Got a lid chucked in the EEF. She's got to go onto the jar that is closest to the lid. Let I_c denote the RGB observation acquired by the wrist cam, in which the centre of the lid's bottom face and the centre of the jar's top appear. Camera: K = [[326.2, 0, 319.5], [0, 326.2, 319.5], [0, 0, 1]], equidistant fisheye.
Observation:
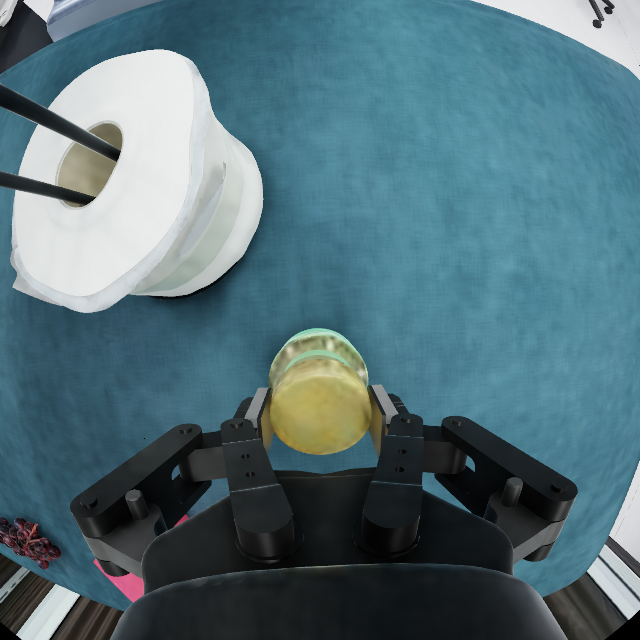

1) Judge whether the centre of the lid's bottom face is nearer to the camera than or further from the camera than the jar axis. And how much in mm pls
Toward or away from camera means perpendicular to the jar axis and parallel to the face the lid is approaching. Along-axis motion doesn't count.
Nearer, 1 mm

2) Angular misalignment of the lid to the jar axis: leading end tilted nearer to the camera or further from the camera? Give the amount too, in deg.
Nearer, 15°

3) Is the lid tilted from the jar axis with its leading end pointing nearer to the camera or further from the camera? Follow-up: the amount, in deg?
Nearer, 15°

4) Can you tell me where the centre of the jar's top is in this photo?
[318, 393]

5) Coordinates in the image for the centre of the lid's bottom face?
[320, 400]

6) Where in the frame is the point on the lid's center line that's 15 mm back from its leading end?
[320, 419]

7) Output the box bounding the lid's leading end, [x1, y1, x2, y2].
[272, 358, 367, 436]

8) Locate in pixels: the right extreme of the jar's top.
[358, 392]

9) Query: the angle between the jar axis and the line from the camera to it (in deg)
20°

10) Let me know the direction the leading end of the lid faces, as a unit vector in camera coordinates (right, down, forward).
[-0.02, -0.36, 0.93]

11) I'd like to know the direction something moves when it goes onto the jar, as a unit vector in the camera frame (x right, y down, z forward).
[-0.01, -0.12, 0.99]

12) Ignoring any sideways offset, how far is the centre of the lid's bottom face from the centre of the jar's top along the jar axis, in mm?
12 mm

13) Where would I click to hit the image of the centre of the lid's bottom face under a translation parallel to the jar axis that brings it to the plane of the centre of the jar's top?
[319, 392]
